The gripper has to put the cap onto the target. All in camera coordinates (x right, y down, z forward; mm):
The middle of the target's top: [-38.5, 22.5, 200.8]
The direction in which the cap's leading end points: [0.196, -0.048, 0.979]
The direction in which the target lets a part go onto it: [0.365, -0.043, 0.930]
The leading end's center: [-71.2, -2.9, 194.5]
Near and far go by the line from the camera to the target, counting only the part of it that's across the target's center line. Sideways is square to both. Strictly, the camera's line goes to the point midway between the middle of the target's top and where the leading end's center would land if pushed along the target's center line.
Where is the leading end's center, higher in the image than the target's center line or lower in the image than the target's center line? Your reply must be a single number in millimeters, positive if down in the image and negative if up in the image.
-29.8

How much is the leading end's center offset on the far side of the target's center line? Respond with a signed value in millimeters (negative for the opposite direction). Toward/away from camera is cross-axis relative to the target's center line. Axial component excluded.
+24.4

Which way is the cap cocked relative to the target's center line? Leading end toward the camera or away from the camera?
Away

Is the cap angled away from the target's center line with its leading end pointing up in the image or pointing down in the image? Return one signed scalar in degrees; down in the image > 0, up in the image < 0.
-1.7
